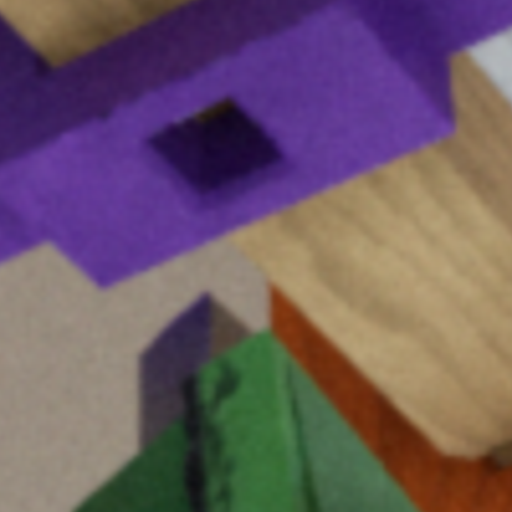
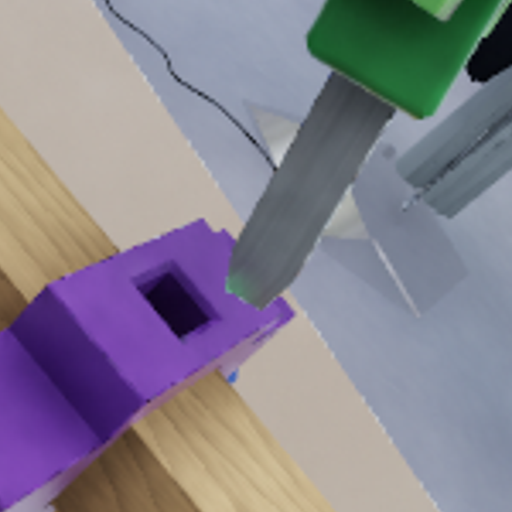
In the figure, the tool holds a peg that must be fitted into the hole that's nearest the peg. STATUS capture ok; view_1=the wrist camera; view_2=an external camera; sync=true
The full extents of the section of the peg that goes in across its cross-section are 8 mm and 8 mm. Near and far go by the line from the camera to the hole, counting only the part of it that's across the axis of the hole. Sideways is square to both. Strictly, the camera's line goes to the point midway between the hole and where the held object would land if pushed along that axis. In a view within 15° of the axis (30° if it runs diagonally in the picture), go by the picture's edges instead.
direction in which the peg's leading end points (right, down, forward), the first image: [-0.02, -0.56, 0.83]
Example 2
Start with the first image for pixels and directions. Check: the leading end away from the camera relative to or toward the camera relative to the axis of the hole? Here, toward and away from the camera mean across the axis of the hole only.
away
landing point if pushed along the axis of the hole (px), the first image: (206, 222)
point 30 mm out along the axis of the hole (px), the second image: (330, 145)
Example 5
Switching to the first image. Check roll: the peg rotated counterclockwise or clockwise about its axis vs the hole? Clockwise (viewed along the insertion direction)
counterclockwise
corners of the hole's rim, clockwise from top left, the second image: (134, 282), (173, 263), (218, 317), (182, 339)
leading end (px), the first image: (206, 327)
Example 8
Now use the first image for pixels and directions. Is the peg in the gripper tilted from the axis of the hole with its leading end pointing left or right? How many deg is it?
left, 1°
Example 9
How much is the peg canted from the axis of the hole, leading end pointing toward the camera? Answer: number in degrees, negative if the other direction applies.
-22
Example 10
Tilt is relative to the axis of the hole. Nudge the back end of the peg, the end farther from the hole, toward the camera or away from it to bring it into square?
Away from it
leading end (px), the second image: (246, 296)
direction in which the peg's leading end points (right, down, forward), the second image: [-0.50, 0.81, 0.31]
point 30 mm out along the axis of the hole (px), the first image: (216, 444)
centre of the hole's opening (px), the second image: (177, 300)
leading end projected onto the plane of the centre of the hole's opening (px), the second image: (189, 351)
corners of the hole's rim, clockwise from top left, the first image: (136, 145), (230, 100), (292, 166), (199, 208)
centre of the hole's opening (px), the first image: (214, 155)
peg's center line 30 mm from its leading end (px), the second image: (377, 70)
